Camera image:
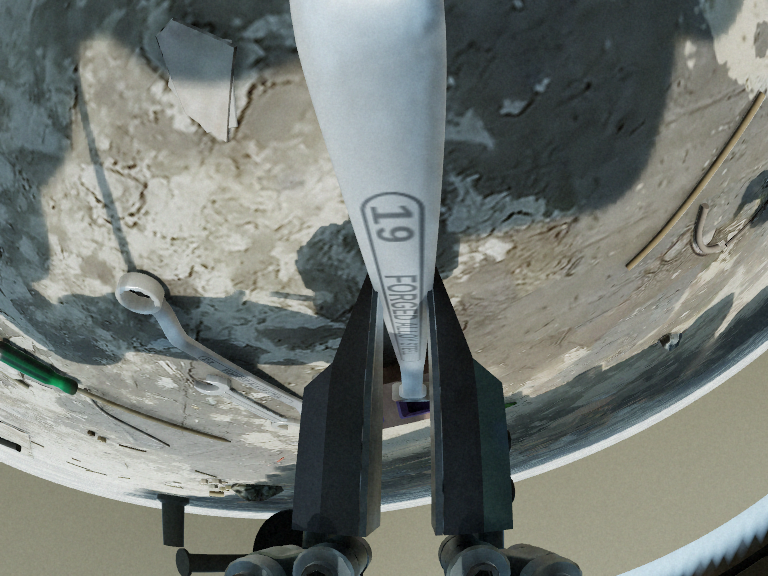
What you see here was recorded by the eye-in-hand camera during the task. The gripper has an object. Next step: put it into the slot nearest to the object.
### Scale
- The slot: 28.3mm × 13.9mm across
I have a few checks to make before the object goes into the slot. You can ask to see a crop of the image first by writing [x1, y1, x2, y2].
[350, 340, 460, 450]
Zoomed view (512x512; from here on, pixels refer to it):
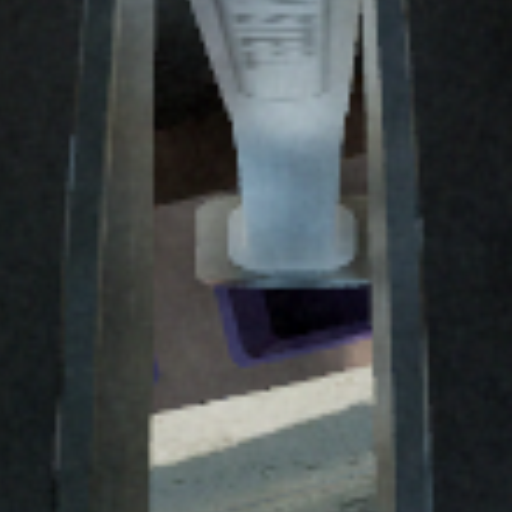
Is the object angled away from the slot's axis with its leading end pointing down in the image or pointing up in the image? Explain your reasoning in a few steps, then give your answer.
Leading end at (293, 249)
50 mm back along its center line: (289, 213)
If it were straight, that would be at (229, 270)
The difference has a component of 56.5 px up in the image
At about 8.88 px/mm, that's 56.5 / 8.88 = 6.4 mm
Its rear end leans asin(6.4 / 50) = 7° that way, so its leading end points down in the image
=> down
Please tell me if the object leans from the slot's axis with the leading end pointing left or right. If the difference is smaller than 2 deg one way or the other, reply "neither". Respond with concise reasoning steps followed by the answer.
Leading end at (293, 249)
50 mm back along its center line: (289, 213)
If it were straight, that would be at (229, 270)
The difference has a component of 58.7 px right
At about 8.91 px/mm, that's 58.7 / 8.91 = 6.6 mm
Its rear end leans asin(6.6 / 50) = 8° that way, so its leading end points left
=> left
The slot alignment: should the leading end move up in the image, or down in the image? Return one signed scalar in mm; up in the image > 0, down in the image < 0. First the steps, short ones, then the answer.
Leading end at (293, 249), slot at (322, 298)
Gap along the axis ≈ 21.7 mm
Pushed straight in, it lands at (313, 243)
Its miss has a component of 55.2 px up in the image
Scale that way ≈ 6.34 px/mm
Offset = 55.2 / 6.34 = 8.7 mm
=> -8.7
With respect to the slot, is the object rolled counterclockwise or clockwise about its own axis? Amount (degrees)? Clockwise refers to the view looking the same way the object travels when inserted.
clockwise, 13 deg
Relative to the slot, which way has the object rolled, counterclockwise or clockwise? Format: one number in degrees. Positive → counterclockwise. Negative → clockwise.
-13
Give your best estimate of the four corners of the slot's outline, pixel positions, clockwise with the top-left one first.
(224, 276), (400, 233), (421, 319), (245, 361)
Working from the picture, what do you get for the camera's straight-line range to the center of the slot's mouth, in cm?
24.9 cm
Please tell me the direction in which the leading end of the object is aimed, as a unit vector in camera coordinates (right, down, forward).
[0.09, 0.38, 0.92]
